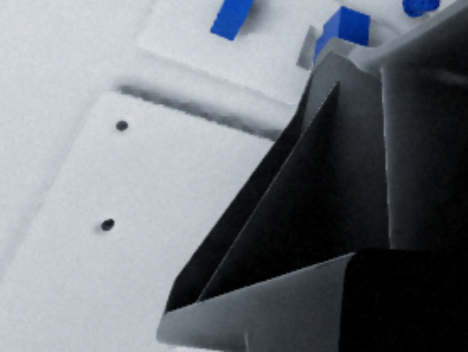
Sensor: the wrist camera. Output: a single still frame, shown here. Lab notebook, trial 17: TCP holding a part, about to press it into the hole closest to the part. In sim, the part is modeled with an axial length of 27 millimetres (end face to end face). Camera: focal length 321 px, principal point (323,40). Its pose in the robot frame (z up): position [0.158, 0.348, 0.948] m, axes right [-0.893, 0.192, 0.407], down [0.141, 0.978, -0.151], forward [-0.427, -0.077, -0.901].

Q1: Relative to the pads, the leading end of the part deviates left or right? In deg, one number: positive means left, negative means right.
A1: -1
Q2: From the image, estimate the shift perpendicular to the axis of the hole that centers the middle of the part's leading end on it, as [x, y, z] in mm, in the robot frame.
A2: [0.9, -6.0, 0.0]
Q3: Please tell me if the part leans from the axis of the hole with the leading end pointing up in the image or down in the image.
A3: Down
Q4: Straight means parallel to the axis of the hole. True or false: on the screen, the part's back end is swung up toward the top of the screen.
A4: True
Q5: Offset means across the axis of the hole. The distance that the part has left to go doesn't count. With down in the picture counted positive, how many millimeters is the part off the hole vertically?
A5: 6 mm
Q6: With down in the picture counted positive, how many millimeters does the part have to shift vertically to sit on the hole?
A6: -6 mm
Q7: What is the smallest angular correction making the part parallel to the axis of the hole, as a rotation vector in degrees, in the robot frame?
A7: [-13, 3, 0]
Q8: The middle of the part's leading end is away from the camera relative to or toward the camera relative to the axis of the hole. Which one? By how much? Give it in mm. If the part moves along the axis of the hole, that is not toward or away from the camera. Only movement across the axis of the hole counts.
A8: 0 mm
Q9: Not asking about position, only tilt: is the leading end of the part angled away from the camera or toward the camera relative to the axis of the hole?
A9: Toward
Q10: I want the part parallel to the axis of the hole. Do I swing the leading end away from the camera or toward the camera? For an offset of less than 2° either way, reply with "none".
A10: Away
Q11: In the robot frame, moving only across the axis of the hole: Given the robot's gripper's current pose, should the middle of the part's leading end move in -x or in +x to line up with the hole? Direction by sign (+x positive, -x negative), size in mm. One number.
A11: +1
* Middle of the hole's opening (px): (313,49)
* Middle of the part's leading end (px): (323,61)
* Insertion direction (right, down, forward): [-0.41, 0.15, 0.90]
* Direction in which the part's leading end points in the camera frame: [-0.39, 0.37, 0.84]
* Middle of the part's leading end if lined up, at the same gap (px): (318,47)
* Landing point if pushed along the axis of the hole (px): (318,62)
